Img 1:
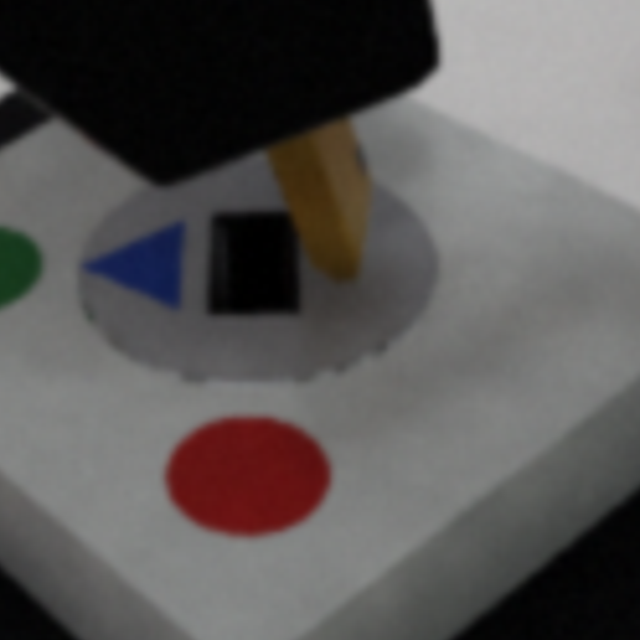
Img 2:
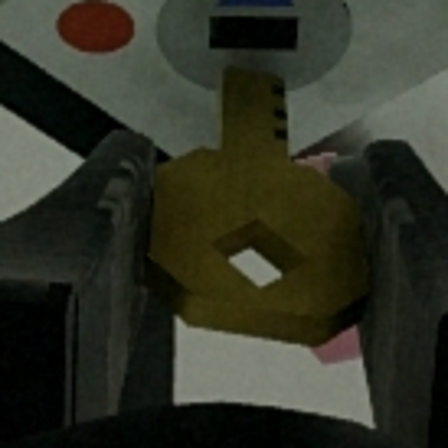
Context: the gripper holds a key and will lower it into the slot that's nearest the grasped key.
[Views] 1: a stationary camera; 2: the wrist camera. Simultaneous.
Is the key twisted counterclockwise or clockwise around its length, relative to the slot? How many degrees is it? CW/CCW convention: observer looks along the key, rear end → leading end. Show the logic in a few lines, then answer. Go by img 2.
Across its leading end, its midline runs from (222, 69) to (279, 79)
Matched to the slot, that would run from (221, 73) to (279, 75)
So it's rolled about 9° clockwise
So: 9 degrees clockwise
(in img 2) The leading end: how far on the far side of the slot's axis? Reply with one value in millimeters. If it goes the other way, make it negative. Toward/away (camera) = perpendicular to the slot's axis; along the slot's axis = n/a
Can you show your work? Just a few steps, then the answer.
Img 2: leading end at (250, 74), slot at (253, 33)
Img 1: leading end at (352, 249), slot at (253, 261)
Let g be the gap along the axis, d the offset away from img 2's camera, and s the offset to the right in img 2
s ≈ -0.7 mm
In img 2 it looks 6.3 mm out along the axis: 0.73 g + 0.68 d = 6.3
In img 1 it looks 8.1 mm across the axis (right is positive): 1.0 d - 0.04 s = 8.1
Solving: g = 1.1 mm, d = 8.1 mm
So: +8.1
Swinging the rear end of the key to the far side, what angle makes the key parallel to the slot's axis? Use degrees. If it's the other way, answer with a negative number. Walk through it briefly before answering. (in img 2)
If it were straight, the key would be seen about 49° from end-on
It's seen about 33° from end-on
Its rear end leans 49 - 33 = 16° to the near side, so its leading end points to the far side
So: +16
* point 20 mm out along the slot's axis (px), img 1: (243, 62)
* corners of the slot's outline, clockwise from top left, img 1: (218, 218), (289, 215), (291, 308), (215, 309)
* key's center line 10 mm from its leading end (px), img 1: (318, 159)
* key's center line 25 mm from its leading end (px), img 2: (253, 174)
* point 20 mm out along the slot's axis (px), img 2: (258, 137)
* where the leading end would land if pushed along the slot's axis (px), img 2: (250, 69)
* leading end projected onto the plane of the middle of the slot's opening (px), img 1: (352, 259)
